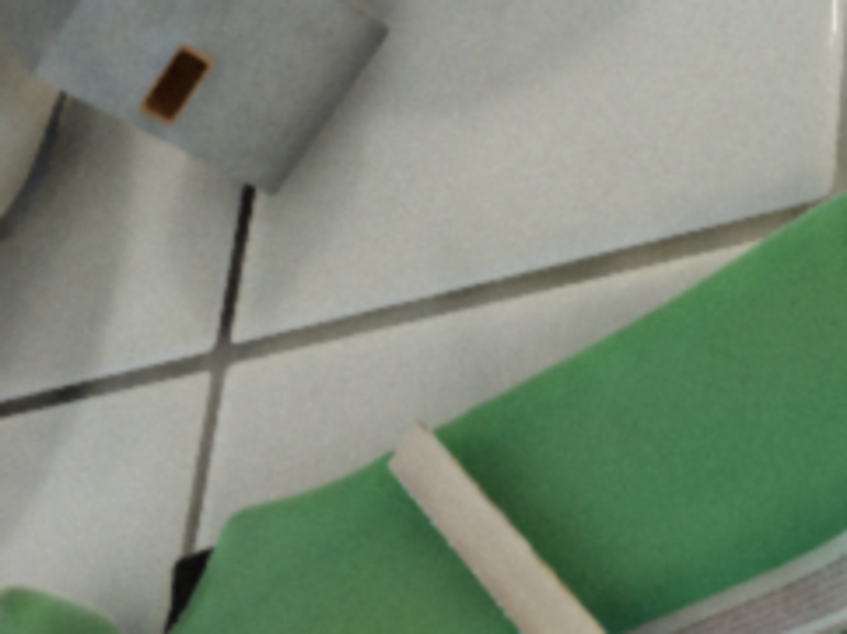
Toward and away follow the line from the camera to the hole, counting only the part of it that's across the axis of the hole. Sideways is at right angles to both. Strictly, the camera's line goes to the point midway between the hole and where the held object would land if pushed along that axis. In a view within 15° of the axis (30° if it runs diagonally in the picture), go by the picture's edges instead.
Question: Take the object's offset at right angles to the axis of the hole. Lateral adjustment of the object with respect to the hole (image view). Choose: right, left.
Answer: Right
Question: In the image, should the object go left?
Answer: No
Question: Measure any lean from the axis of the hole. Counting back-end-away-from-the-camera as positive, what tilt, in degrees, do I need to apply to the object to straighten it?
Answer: 6.0 degrees
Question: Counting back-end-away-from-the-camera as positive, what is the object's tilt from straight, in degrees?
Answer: -6.0 degrees
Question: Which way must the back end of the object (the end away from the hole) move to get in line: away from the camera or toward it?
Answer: Away from the camera
